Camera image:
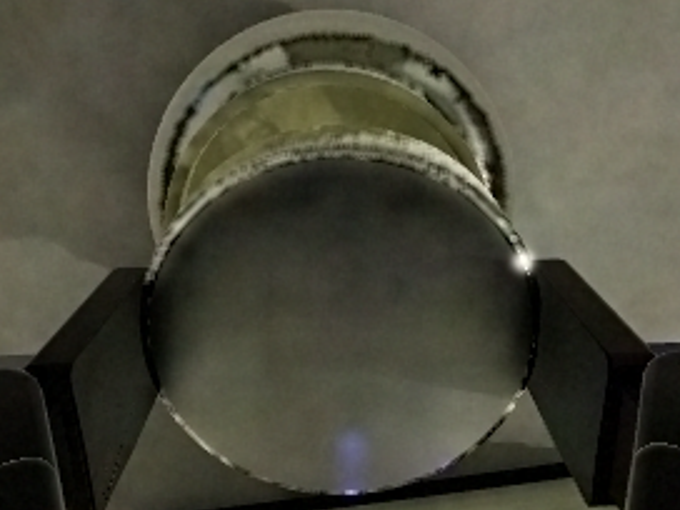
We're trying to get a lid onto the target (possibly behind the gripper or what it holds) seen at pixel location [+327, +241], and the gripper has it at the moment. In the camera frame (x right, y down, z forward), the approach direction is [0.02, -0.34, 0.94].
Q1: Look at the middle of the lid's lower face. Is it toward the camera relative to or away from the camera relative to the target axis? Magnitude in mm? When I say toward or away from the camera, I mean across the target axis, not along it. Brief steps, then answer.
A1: Leading end at [340, 305], target at [327, 241]
Gap along the axis ≈ 10.7 mm
Pushed straight on, it lands at [341, 282]
Its miss has a component of 39.6 px away from the camera
Scale that way ≈ 5.02 px/mm
Offset = 39.6 / 5.02 = 7.9 mm
Final answer: away, 7.9 mm
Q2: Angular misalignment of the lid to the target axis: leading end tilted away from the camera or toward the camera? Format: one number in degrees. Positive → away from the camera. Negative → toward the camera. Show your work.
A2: If it were straight, the lid would be seen about 23° from end-on
It's seen about 28° from end-on
Its rear end leans 28 - 23 = 5° away from the camera, so its leading end points toward the camera
Final answer: -5
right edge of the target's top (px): [492, 253]
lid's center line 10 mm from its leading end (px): [340, 334]
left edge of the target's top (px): [160, 230]
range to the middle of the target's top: 12.3 cm
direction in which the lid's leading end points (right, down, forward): [0.00, -0.42, 0.91]
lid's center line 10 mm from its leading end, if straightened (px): [339, 329]
